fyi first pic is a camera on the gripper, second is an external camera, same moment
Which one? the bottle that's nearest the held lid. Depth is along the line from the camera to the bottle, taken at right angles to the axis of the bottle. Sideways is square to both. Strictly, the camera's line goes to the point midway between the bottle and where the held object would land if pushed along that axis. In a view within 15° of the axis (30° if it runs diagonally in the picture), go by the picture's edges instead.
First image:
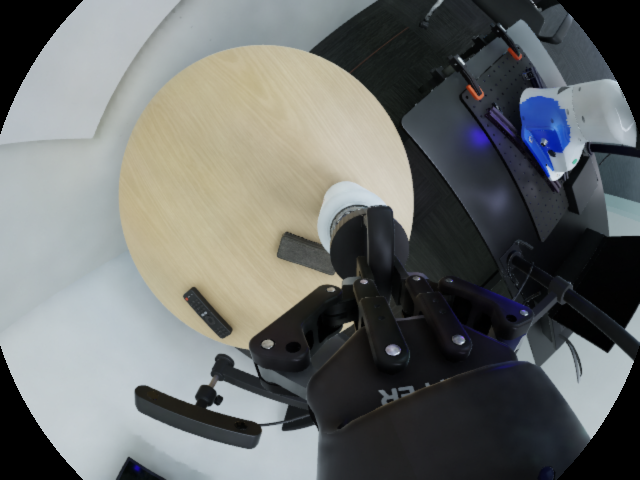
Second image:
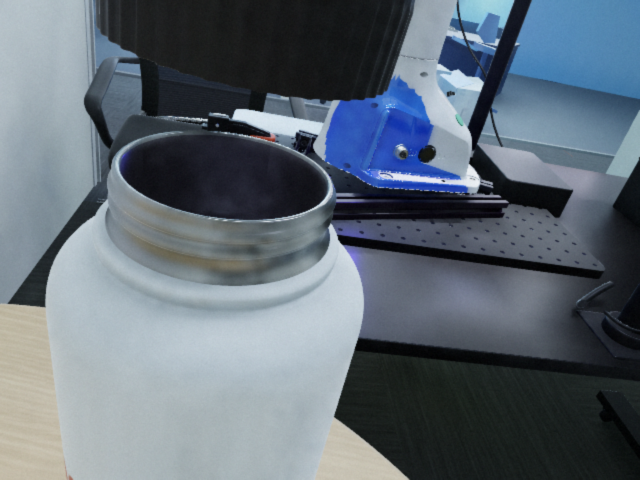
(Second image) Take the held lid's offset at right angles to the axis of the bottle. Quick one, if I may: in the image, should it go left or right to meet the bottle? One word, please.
left
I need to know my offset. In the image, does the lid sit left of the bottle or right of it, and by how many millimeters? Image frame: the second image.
Right of it, 2 mm
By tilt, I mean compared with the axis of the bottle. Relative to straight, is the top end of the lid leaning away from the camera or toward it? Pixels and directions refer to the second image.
It leans 1.7 degrees toward the camera.
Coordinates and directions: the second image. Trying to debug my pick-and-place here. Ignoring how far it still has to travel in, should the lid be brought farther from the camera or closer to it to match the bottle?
Closer
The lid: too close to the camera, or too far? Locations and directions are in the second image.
Too far
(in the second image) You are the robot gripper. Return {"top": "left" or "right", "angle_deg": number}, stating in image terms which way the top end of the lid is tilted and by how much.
{"top": "right", "angle_deg": 2.2}
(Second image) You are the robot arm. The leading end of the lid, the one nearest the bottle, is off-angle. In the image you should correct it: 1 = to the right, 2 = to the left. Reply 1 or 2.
1
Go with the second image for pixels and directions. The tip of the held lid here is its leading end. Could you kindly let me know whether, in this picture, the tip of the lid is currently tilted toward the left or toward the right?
The tip is tilted toward the left.
